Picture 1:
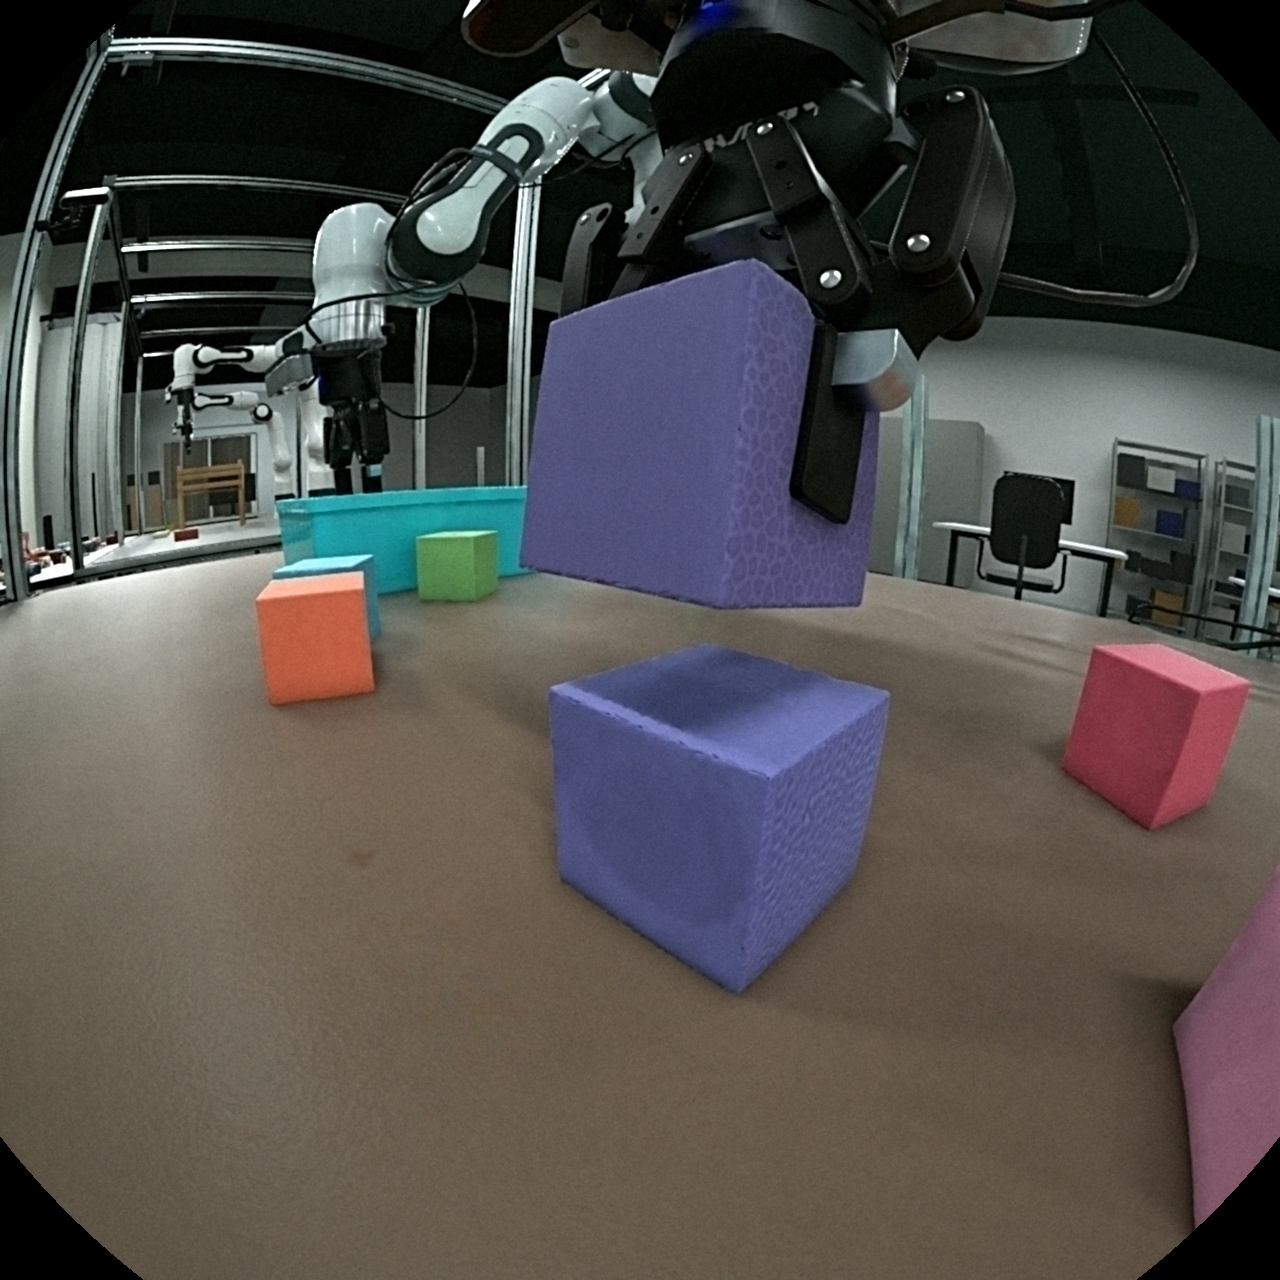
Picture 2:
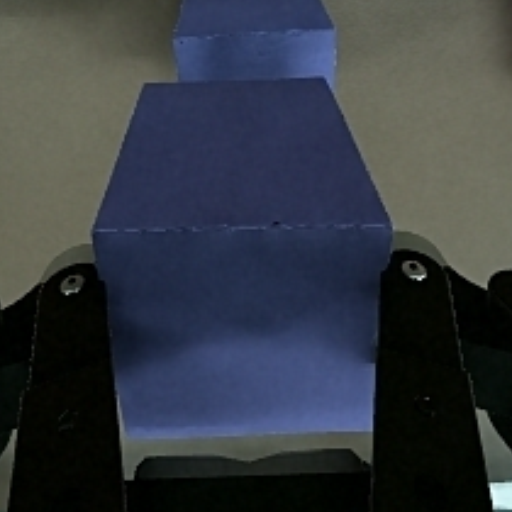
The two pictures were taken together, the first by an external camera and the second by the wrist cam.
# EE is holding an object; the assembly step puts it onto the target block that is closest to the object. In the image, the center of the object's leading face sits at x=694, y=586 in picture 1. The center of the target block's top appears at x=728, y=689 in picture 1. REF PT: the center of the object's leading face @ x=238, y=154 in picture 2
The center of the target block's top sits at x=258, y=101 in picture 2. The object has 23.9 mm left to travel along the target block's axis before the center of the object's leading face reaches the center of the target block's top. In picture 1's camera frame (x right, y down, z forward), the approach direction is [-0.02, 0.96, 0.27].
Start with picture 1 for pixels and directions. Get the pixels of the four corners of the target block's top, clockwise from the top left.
x=545, y=684, x=706, y=639, x=893, y=689, x=767, y=781
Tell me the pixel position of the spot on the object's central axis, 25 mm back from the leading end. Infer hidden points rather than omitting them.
x=706, y=480
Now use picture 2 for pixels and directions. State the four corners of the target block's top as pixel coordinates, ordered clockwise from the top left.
x=171, y=39, x=337, y=28, x=333, y=156, x=188, y=166
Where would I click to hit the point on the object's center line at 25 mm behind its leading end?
x=240, y=209
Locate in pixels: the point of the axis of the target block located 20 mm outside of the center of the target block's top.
x=262, y=136
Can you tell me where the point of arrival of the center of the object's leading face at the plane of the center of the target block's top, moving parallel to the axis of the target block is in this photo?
x=236, y=110
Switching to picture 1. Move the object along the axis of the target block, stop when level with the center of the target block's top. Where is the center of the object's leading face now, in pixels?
x=689, y=682
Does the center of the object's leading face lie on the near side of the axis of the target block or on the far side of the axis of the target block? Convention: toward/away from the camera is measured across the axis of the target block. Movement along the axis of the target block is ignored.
far side
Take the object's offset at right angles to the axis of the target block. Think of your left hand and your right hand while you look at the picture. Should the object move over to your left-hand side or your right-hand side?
It should move over to the right-hand side.
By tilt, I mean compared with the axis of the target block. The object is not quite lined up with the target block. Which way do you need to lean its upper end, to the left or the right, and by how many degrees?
To the left, 4.2°
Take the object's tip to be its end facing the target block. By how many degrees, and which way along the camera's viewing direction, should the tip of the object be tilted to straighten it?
5.4° away from the camera
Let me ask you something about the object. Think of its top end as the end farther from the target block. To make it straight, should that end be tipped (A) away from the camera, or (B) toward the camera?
B
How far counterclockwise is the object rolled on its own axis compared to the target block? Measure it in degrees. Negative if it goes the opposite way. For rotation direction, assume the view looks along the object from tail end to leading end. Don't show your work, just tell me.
-1.1
